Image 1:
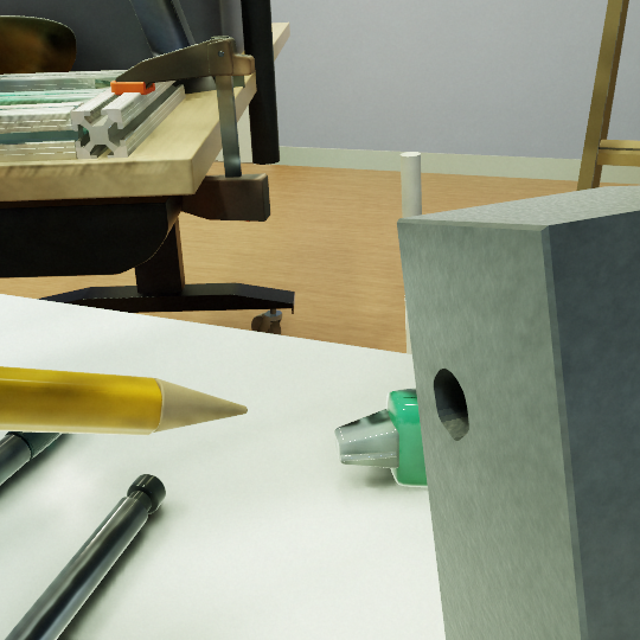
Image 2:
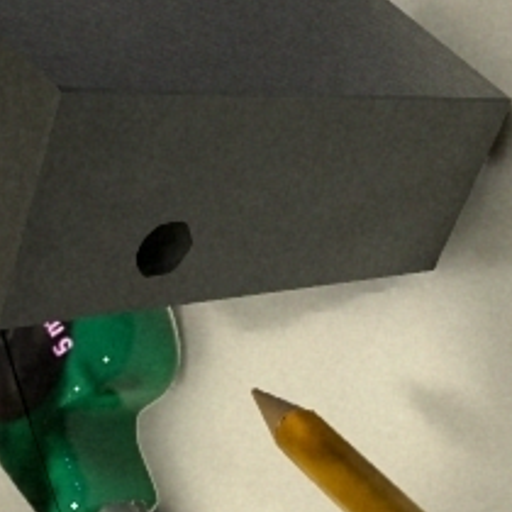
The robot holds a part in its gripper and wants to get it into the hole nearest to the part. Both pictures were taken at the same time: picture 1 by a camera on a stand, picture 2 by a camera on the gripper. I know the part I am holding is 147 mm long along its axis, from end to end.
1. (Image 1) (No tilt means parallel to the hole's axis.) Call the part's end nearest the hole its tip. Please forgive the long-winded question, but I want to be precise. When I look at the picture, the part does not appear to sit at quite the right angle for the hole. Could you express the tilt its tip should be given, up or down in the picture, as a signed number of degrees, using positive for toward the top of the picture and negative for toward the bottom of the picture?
+12°
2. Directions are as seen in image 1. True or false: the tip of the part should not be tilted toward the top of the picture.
False
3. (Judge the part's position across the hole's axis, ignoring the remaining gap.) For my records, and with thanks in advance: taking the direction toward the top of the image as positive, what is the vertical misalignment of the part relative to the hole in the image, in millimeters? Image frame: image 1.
+5 mm
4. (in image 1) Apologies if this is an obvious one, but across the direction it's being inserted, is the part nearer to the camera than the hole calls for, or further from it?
further
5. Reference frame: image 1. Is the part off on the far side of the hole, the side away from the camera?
Yes
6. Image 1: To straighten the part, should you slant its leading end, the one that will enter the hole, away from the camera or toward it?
toward
